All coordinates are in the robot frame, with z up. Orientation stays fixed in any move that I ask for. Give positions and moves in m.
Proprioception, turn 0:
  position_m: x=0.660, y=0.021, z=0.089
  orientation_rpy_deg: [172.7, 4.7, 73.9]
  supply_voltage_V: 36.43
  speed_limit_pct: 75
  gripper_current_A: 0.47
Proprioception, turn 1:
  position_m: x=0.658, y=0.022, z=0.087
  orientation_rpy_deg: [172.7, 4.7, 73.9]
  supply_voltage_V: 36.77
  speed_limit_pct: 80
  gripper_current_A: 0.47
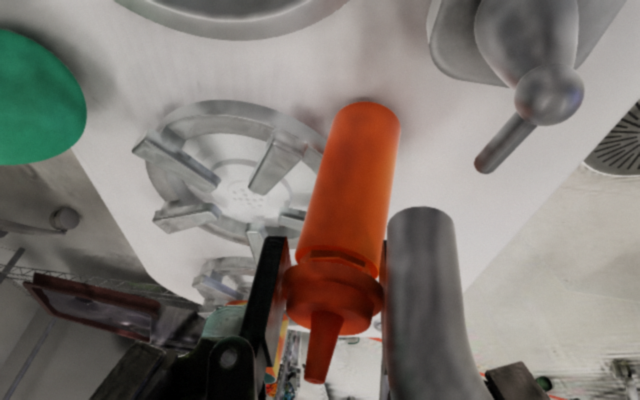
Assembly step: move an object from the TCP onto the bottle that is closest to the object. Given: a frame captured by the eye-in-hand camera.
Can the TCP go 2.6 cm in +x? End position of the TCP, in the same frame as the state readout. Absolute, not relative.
x=0.684, y=0.022, z=0.087
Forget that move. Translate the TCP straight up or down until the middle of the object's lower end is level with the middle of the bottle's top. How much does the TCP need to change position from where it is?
x=0.000, y=0.000, z=-0.013
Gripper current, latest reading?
0.47 A
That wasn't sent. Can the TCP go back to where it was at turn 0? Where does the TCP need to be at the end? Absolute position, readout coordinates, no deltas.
x=0.660, y=0.021, z=0.089
